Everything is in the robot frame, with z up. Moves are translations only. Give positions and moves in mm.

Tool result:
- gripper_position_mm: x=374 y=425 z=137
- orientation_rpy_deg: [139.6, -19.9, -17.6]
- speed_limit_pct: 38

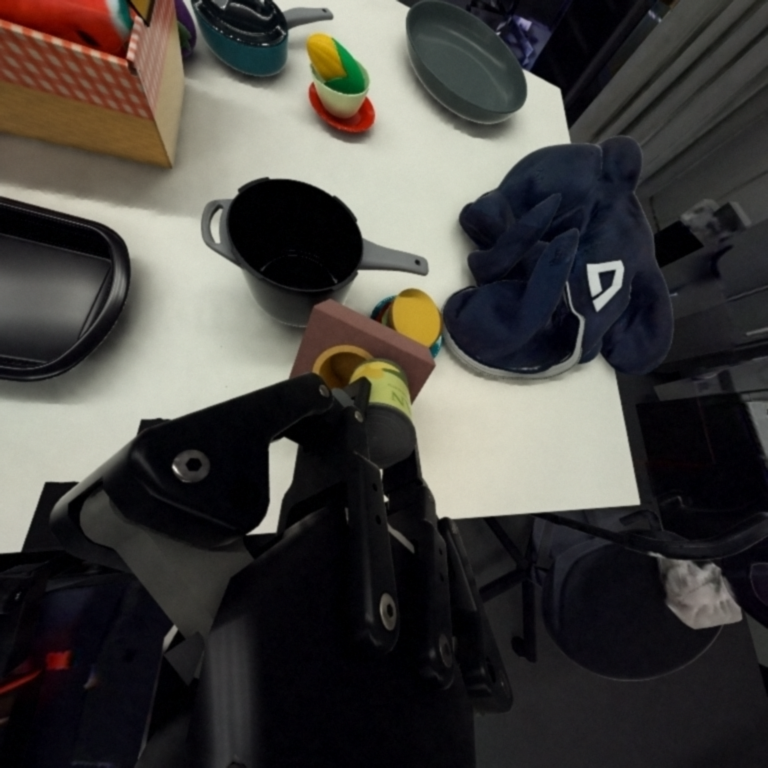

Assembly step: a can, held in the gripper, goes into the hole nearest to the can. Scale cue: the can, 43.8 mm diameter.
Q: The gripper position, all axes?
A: x=374 y=425 z=137
